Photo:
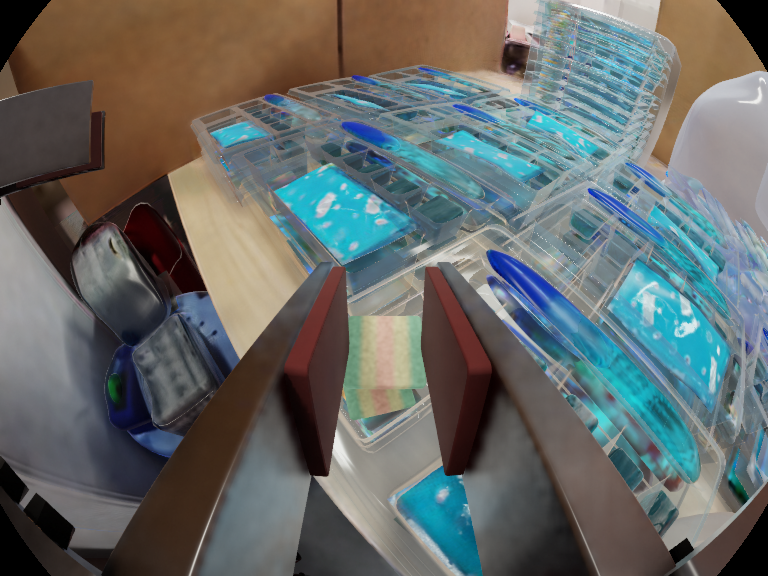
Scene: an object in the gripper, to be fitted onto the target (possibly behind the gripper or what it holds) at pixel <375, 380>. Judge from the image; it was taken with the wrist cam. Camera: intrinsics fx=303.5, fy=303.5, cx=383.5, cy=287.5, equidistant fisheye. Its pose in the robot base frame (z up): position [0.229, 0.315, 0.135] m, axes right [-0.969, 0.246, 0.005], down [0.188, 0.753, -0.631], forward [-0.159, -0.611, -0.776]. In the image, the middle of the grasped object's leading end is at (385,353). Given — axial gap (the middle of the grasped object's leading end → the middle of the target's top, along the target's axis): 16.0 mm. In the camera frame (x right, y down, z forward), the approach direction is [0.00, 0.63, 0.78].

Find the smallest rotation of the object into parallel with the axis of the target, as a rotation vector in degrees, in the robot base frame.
[0, 0, 0]

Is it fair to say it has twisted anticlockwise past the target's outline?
No

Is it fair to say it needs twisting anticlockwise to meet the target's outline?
Yes

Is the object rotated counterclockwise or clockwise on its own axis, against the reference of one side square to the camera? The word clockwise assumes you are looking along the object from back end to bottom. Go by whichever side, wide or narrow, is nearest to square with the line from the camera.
counterclockwise

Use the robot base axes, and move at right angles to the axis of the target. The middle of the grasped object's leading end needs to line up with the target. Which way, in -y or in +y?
+y

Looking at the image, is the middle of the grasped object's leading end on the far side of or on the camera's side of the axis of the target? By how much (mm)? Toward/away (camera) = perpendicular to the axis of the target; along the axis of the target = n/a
far side, 1.6 mm

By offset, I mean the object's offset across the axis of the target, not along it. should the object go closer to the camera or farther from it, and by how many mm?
closer to the camera, 1.6 mm

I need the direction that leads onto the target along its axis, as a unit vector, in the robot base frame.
[0.00, 0.00, -1.00]

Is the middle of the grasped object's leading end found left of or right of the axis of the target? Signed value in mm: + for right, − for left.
3.0

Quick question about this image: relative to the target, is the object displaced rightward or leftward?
It's displaced rightward.

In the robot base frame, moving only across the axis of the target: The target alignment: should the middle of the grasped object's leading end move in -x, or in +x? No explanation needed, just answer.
+x

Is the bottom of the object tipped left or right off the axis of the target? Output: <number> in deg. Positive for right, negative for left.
-0.3

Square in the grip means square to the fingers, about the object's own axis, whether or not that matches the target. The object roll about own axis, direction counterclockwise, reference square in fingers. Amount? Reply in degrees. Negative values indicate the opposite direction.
0.2

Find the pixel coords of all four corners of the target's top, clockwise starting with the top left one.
(336,357), (398,344), (417,403), (349,419)

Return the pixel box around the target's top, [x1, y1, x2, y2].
[336, 344, 417, 419]

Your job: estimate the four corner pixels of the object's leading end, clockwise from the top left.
(349,320), (420,320), (425,389), (344,389)

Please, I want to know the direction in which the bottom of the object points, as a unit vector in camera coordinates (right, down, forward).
[-0.01, 0.63, 0.77]

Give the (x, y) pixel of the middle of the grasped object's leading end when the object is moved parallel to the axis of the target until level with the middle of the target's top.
(384,375)
